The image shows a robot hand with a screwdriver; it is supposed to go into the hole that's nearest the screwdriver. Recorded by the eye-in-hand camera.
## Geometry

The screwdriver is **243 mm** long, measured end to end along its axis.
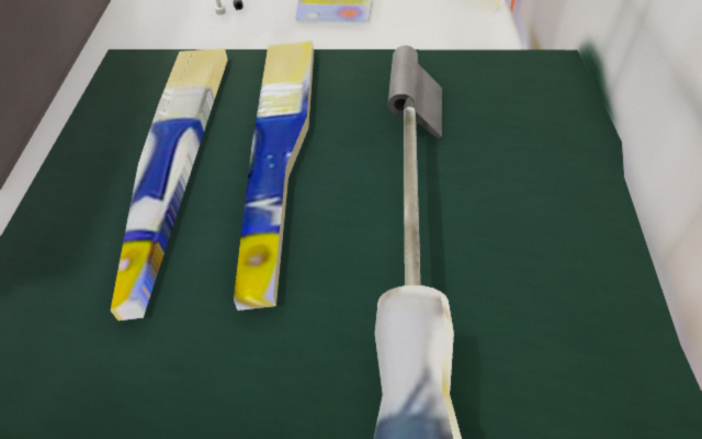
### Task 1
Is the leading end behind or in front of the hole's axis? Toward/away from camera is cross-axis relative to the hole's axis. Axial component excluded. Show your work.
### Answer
Leading end at [409, 98], hole at [401, 104]
Gap along the axis ≈ 2.6 mm
Pushed straight in, it lands at [409, 95]
Its miss has a component of 9.5 px toward the viewer
Scale that way ≈ 1.54 px/mm
Offset = 9.5 / 1.54 = 6.2 mm
So: in front

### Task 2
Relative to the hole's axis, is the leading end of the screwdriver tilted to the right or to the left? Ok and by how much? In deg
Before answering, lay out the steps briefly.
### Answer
Leading end at [409, 98]
50 mm back along its center line: [411, 168]
If it were straight, that would be at [404, 168]
The difference has a component of 7.2 px to the right
At about 2.21 px/mm, that's 7.2 / 2.21 = 3.3 mm
Its back end leans asin(3.3 / 50) = 4° that way, so its leading end points to the left
So: 4° left

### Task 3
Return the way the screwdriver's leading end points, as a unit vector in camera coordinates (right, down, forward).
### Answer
[0.05, -0.78, 0.63]
